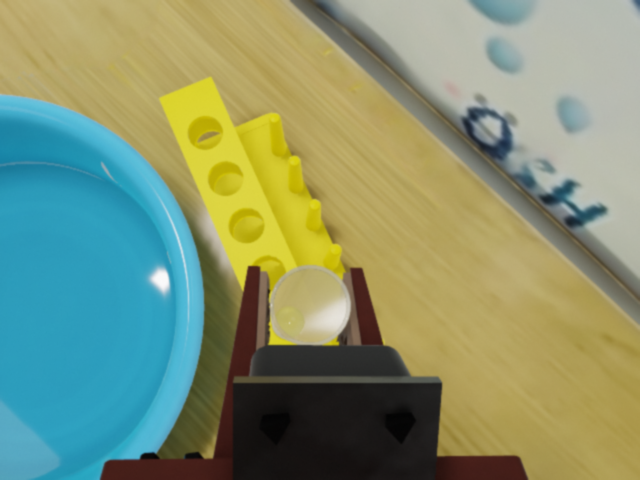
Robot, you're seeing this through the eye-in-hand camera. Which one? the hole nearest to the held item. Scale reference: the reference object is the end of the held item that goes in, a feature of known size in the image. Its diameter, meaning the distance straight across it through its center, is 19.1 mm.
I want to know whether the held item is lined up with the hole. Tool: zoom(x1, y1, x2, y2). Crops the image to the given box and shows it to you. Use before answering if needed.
zoom(240, 260, 340, 360)
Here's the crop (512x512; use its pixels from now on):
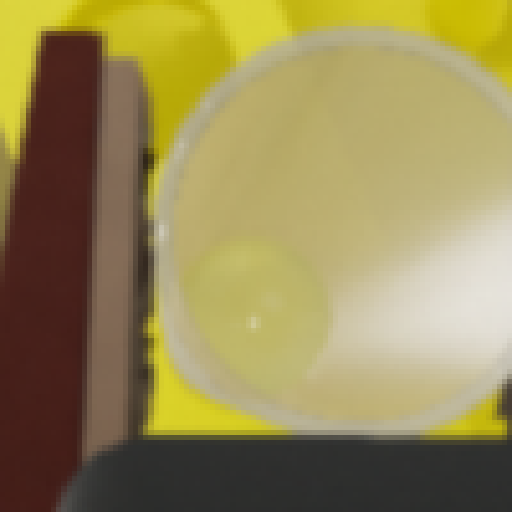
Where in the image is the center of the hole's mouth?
(253, 320)
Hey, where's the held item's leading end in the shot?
(249, 320)
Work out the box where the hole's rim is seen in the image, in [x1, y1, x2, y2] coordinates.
[158, 225, 348, 416]
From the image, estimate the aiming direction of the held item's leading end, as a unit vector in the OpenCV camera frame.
[-0.08, 0.16, 0.98]
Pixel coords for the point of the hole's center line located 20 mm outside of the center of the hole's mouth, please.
(248, 317)
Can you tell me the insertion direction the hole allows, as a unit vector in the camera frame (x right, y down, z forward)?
[-0.03, 0.16, 0.99]
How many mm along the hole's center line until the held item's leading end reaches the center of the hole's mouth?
Hard to tell when looking along the axis: about 0 to 27 mm. A side view would settle it.
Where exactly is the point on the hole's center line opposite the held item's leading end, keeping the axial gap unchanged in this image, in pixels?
(252, 319)
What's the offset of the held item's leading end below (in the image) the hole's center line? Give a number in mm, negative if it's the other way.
0.0
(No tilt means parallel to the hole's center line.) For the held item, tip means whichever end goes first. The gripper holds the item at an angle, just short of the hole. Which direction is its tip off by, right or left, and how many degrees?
Left, 3.0 degrees
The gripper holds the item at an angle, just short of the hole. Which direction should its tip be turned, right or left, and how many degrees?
Right, 3.0 degrees
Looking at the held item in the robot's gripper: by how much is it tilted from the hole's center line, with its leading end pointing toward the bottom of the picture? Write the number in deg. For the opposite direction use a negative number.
0.3
